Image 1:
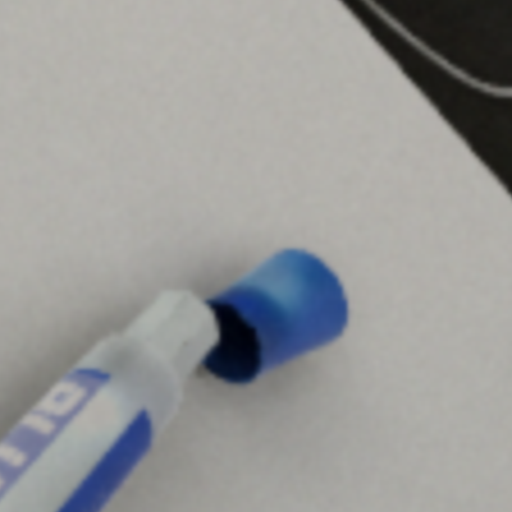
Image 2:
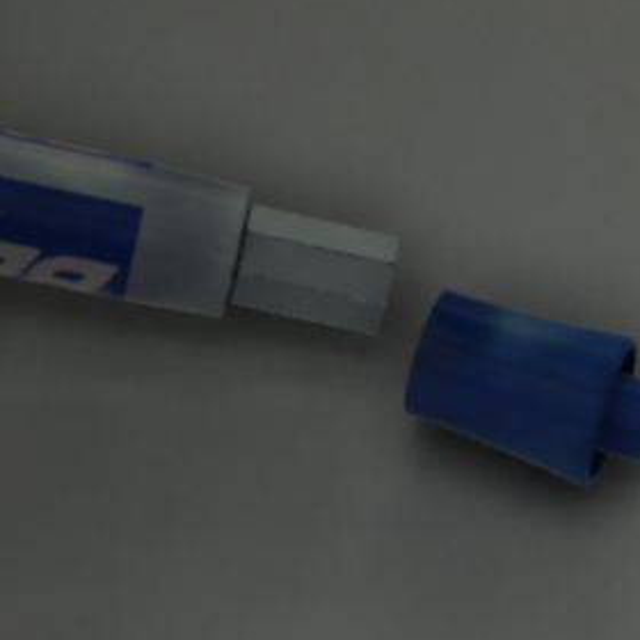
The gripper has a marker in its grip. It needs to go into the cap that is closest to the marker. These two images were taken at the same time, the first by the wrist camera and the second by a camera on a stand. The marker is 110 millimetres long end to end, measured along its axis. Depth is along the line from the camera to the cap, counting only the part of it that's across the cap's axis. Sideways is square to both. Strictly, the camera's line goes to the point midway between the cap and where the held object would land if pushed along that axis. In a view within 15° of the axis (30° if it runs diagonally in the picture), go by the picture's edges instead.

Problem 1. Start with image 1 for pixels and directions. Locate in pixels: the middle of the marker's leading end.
(184, 322)
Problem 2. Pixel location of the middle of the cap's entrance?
(225, 342)
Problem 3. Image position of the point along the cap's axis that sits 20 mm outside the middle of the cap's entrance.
(150, 385)
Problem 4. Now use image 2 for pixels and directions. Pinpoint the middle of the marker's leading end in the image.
(386, 285)
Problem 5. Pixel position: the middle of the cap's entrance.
(427, 351)
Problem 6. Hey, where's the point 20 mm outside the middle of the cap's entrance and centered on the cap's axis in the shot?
(272, 300)
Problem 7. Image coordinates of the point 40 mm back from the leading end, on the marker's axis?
(61, 214)
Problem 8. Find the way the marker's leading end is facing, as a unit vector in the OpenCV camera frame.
[0.97, 0.21, 0.14]
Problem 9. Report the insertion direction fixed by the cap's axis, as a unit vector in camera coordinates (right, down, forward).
[0.94, 0.31, -0.11]
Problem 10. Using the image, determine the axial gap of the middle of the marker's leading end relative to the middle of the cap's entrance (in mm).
7.6 mm
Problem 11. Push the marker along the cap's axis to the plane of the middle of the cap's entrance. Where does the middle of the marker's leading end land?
(445, 304)
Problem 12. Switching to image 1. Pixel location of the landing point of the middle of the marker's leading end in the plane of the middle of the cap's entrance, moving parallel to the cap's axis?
(211, 307)
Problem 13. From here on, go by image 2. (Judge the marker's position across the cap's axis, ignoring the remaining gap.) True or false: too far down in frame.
False
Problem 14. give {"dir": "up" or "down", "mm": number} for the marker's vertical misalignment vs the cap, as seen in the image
{"dir": "up", "mm": 6.1}
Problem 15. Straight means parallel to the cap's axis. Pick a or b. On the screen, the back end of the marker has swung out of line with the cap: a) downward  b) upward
a
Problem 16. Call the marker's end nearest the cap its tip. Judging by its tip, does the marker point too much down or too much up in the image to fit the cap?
up
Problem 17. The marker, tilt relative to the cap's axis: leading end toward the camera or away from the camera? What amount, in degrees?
away, 14°
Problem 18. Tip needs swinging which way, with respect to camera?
Toward the camera.
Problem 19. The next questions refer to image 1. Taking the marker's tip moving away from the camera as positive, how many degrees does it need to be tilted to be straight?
-9°
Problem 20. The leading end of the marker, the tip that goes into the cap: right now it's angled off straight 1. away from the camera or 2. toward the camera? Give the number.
1
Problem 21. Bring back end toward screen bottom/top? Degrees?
Toward screen top, 12°
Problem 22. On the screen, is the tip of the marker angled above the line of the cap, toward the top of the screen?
Yes
